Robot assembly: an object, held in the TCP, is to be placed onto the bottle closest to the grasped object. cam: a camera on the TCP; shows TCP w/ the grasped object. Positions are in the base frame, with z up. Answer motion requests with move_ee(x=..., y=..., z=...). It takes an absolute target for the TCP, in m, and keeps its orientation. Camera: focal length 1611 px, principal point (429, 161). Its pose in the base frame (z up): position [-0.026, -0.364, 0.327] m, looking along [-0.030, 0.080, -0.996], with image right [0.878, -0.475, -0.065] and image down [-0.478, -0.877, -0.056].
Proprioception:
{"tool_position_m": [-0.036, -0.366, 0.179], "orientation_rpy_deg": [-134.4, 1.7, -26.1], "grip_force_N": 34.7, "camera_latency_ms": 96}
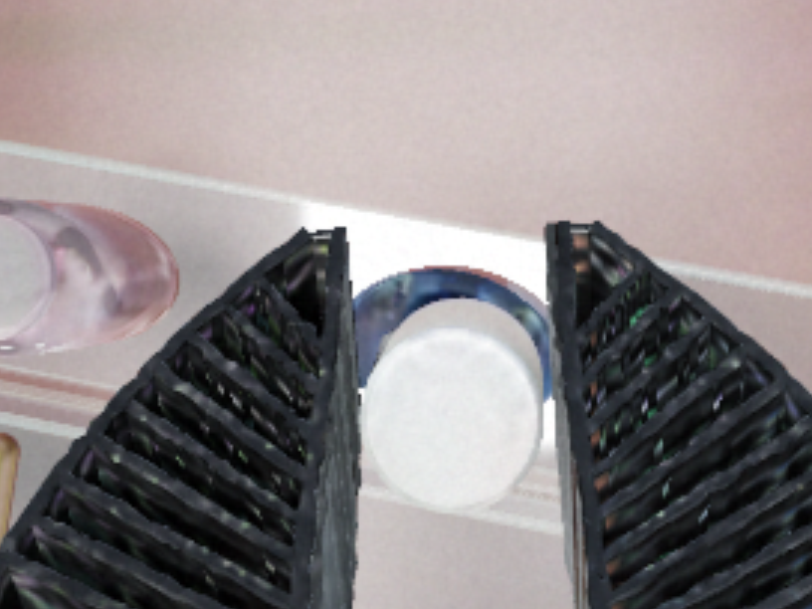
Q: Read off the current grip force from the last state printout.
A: 34.7 N
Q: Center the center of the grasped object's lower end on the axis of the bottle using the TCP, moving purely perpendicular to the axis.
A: move_ee(x=-0.039, y=-0.364, z=0.179)
